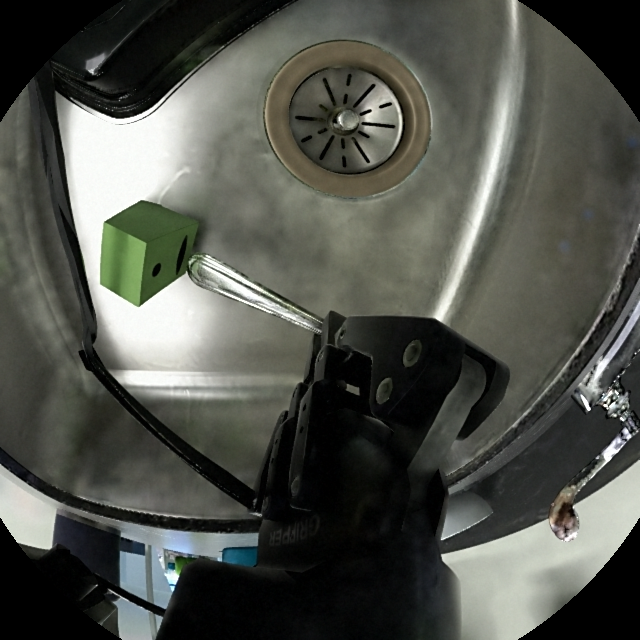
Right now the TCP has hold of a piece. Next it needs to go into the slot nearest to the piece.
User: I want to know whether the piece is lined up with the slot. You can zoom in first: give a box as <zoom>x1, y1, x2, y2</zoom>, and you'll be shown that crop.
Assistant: <zoom>150, 210, 300, 360</zoom>
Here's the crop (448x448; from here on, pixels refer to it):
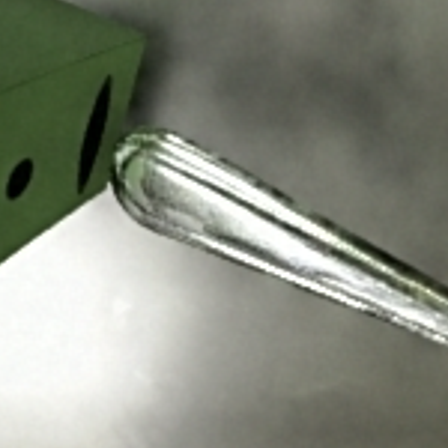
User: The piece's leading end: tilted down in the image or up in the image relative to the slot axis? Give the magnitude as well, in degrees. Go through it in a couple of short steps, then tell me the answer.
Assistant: Leading end at (112,156)
50 mm back along its center line: (327,262)
If it were straight, that would be at (327,260)
The difference has a component of 1.4 px down in the image
At about 5.17 px/mm, that's 1.4 / 5.17 = 0.3 mm
Its tail end leans asin(0.3 / 50) = 0° that way
Answer: 0°
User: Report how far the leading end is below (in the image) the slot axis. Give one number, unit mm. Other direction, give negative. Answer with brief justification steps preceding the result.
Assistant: Leading end at (112,156), slot at (93,136)
Gap along the axis ≈ 6.0 mm
Pushed straight in, it lands at (89,145)
Its miss has a component of 9.7 px down in the image
Scale that way ≈ 4.94 px/mm
Offset = 9.7 / 4.94 = 2.0 mm
Answer: +2.0
